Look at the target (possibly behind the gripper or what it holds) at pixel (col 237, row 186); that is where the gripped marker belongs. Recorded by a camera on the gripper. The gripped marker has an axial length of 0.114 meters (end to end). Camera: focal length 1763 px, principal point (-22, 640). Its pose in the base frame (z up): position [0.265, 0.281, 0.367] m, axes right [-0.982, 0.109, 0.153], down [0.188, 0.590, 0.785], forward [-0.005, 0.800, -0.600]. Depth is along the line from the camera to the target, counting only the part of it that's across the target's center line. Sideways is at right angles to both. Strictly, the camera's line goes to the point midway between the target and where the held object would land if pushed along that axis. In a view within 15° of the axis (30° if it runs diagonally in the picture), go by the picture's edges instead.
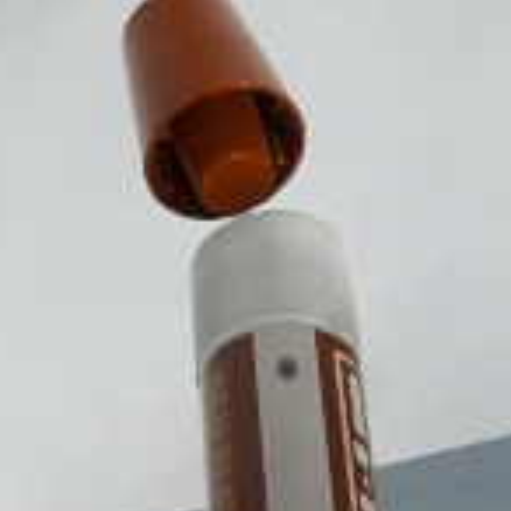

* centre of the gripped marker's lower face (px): (268, 267)
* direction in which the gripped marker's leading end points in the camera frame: [0.02, -0.84, 0.55]
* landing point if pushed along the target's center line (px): (259, 242)
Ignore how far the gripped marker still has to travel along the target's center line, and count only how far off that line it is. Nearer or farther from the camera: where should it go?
nearer
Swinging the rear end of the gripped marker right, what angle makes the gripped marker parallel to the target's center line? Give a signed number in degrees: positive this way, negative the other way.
11
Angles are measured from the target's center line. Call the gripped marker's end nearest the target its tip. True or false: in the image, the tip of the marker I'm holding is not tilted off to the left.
True
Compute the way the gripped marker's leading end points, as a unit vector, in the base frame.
[-0.18, -0.05, -0.98]
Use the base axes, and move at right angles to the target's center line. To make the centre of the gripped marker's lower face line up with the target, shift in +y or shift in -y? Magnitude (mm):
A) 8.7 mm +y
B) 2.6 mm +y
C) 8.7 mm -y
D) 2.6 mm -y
C
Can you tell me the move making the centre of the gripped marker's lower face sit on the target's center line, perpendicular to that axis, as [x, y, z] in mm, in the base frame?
[2.6, -8.7, 0.0]
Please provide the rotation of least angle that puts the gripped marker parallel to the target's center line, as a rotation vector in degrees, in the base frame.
[3, -11, 0]
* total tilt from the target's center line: 11 degrees
